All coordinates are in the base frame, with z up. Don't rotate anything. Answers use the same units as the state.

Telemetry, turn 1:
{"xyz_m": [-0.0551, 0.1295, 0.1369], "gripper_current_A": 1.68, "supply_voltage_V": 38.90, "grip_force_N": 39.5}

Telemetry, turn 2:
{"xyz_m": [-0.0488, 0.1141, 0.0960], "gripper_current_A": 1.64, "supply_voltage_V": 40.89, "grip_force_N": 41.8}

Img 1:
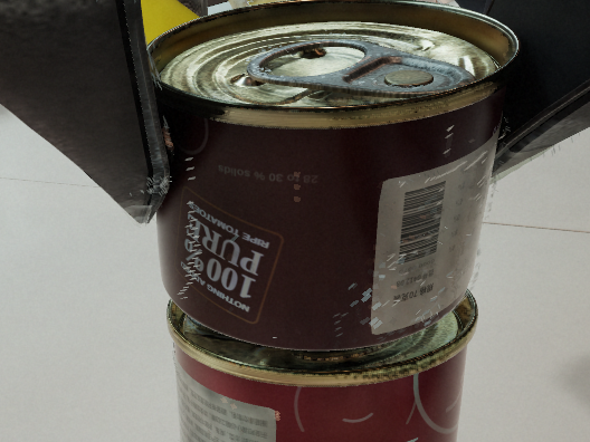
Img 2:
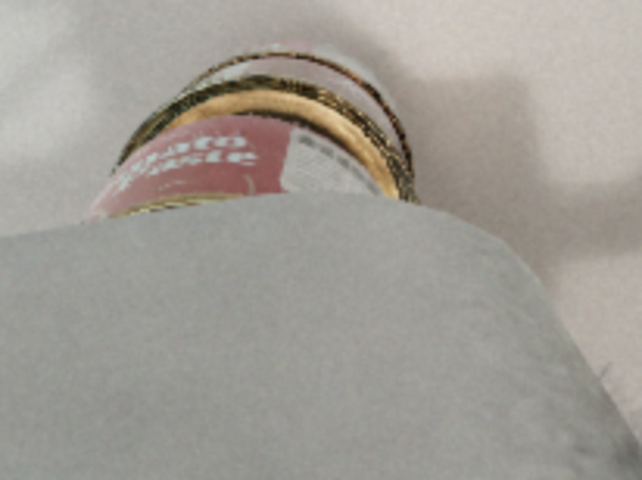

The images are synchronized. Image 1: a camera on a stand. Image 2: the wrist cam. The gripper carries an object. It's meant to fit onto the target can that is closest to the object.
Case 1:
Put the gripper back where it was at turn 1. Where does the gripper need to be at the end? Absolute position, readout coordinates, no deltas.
[-0.0551, 0.1295, 0.1369]
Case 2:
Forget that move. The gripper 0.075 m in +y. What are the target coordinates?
[-0.0488, 0.1891, 0.0960]
